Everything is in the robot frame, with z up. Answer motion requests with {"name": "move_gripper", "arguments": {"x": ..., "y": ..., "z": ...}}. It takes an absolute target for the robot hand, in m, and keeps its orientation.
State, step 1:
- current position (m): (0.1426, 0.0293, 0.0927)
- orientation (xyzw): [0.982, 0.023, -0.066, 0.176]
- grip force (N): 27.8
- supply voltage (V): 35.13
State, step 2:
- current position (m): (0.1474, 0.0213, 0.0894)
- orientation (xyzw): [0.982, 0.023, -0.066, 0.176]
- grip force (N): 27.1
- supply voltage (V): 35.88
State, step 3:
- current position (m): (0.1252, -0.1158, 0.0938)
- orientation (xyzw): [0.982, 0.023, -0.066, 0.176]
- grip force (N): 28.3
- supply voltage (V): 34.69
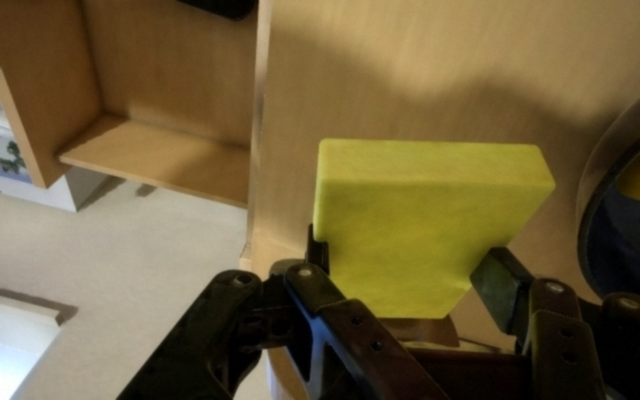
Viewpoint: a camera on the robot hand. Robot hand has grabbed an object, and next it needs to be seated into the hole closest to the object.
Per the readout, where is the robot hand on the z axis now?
0.0938
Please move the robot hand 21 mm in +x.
{"name": "move_gripper", "arguments": {"x": 0.1462, "y": -0.1158, "z": 0.0938}}
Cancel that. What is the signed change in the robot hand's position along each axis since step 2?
(-0.0222, -0.1371, 0.0044)
